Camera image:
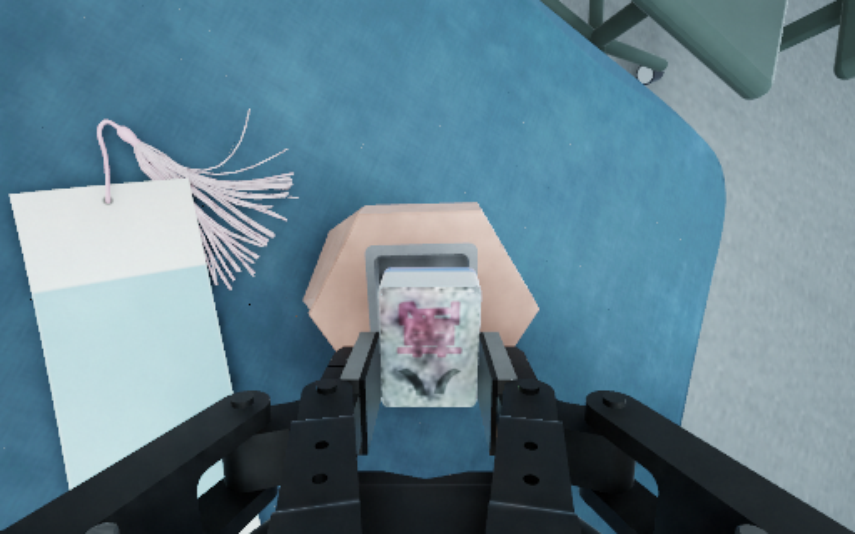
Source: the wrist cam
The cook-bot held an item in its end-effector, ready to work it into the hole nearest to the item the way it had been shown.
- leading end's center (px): (429, 323)
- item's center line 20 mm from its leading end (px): (429, 348)
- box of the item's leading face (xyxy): [383, 266, 475, 376]
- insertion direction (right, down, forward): [0.02, -0.29, 0.96]
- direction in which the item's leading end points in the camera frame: [0.01, -0.28, 0.96]
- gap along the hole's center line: 22 mm
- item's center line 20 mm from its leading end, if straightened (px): (429, 348)
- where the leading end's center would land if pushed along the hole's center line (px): (430, 301)

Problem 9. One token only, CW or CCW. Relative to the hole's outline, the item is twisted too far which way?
CW

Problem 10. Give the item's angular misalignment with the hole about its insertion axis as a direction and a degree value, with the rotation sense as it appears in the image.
clockwise 2 deg

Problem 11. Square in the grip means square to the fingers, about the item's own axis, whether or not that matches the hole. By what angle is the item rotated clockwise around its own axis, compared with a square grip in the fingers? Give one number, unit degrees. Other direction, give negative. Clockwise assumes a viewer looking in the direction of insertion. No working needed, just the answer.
0

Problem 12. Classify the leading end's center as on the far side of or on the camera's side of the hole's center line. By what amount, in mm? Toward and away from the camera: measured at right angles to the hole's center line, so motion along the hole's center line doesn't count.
camera's side, 5 mm

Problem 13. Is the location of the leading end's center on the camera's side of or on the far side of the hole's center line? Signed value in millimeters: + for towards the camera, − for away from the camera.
5

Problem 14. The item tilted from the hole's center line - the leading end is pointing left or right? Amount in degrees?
0°
